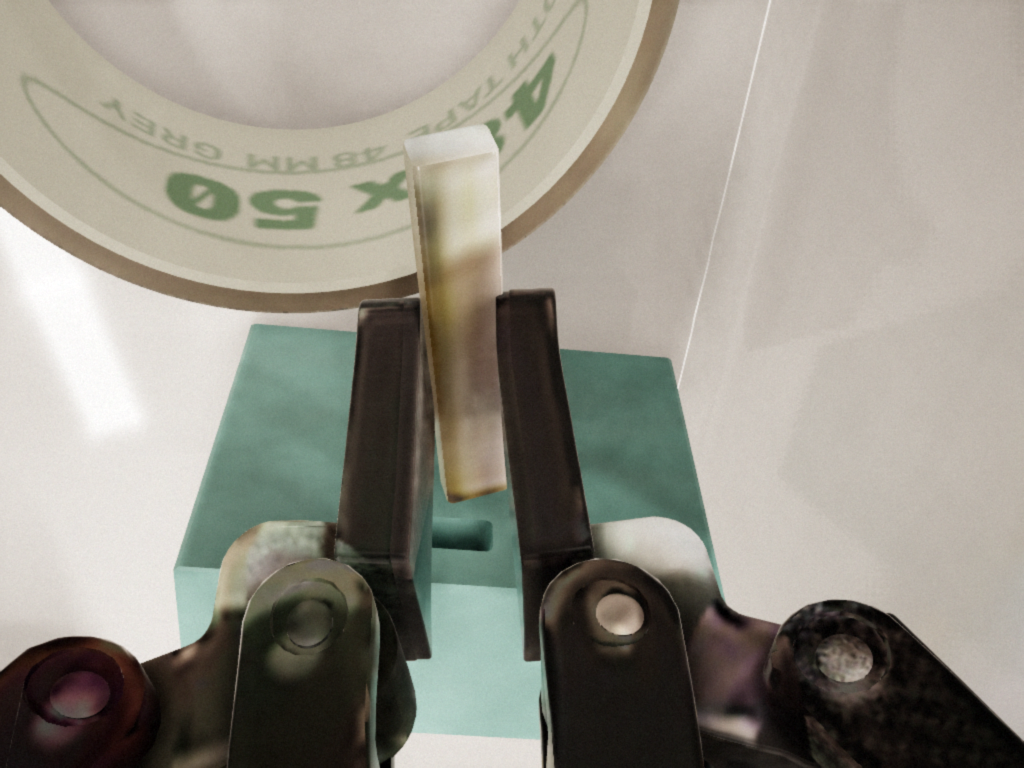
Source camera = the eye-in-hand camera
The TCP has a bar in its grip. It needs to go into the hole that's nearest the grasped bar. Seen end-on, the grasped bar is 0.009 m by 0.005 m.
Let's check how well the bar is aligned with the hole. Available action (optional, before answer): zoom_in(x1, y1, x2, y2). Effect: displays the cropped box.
zoom_in(280, 250, 610, 580)
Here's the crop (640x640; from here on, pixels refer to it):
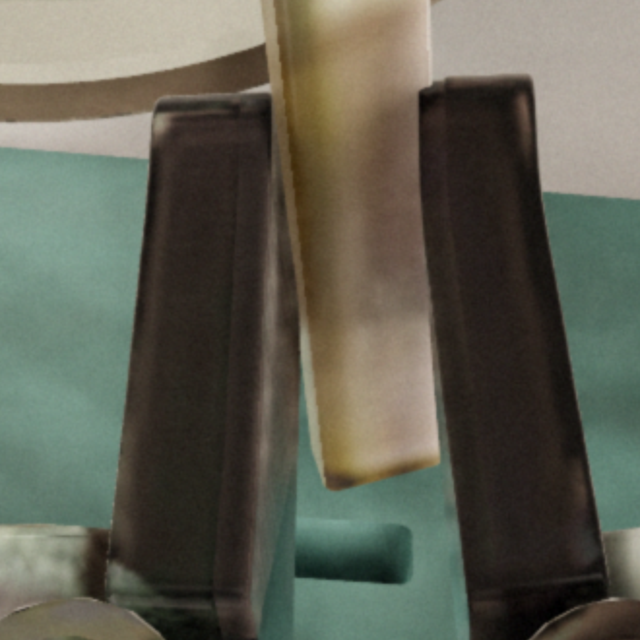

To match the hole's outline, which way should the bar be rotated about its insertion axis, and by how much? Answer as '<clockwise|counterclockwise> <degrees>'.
clockwise 17

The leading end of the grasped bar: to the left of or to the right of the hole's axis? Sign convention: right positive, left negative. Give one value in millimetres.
+1.8

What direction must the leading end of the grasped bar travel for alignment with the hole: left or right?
left

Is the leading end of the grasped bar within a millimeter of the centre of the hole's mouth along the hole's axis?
no

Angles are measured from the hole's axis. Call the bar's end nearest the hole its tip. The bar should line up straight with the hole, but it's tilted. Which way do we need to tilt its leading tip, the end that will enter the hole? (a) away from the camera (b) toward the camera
b

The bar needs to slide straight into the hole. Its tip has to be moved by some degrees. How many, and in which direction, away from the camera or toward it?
14 degrees, toward the camera.

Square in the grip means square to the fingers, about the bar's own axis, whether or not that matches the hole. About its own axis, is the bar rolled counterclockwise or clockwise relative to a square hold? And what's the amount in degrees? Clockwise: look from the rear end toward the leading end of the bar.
counterclockwise, 15°

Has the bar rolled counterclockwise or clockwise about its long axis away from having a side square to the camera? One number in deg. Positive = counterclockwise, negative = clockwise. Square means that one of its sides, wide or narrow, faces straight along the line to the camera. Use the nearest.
+12

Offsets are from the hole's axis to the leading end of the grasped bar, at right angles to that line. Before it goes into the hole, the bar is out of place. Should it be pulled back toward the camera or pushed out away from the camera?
Pulled back

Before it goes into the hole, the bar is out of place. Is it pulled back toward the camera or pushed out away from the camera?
Pushed out
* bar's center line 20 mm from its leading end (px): [365, 278]
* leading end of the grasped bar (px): [378, 454]
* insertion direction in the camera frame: [-0.11, 0.80, 0.59]

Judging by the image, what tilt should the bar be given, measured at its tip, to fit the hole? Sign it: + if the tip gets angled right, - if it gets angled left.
-6°

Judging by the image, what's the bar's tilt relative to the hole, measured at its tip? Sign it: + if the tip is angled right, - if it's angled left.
6°
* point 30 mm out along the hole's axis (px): [378, 213]
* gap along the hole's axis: 6.7 mm
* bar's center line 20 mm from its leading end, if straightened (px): [404, 229]
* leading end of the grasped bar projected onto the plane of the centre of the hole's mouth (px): [369, 522]
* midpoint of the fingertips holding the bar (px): [349, 178]
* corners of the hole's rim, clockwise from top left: [272, 515], [412, 525], [412, 585], [268, 575]
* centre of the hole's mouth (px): [341, 550]
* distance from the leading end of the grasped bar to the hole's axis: 3.7 mm
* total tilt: 16°
